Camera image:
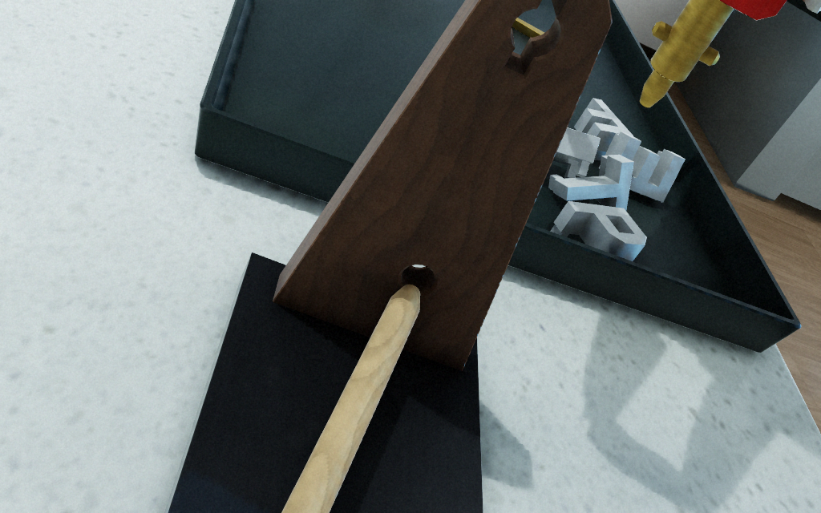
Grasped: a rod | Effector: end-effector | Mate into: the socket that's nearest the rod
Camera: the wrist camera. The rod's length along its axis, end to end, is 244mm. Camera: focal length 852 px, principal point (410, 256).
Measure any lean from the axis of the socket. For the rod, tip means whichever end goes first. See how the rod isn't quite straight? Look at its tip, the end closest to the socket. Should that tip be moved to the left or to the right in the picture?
Left

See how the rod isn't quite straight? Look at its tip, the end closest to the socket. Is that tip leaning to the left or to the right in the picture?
Right

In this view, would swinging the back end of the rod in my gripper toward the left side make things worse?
Yes

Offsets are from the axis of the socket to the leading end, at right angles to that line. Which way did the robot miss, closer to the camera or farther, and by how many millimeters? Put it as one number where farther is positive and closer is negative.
+2.6 mm

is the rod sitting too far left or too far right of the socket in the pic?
too far left

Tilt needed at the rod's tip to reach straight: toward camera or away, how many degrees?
Toward, 3°

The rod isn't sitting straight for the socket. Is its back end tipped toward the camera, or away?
Toward

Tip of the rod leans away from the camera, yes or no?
Yes
